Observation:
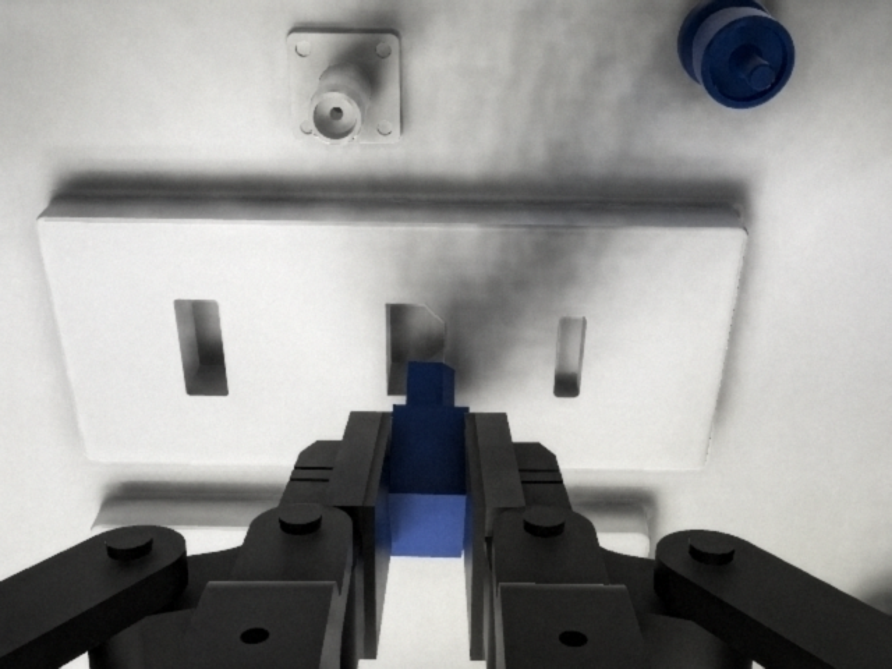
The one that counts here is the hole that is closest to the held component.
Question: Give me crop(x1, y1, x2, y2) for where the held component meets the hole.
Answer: crop(270, 200, 590, 520)
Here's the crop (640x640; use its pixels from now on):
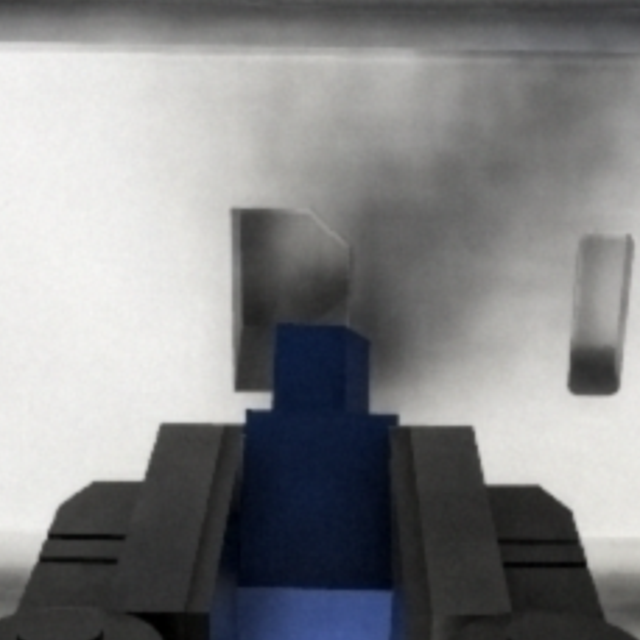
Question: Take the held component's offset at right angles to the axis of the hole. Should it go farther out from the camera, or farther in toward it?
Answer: Farther in toward the camera, 5.2 mm.
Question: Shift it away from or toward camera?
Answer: Toward
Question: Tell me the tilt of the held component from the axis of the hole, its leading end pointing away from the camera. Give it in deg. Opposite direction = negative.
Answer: -21.3
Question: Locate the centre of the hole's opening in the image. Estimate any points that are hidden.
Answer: [290, 303]
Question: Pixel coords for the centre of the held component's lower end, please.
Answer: [319, 382]
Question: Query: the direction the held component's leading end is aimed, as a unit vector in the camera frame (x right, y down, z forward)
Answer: [0.01, -0.78, 0.63]
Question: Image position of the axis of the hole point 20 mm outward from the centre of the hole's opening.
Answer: [282, 434]
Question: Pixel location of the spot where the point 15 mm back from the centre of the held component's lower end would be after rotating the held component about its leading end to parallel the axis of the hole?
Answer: [315, 484]
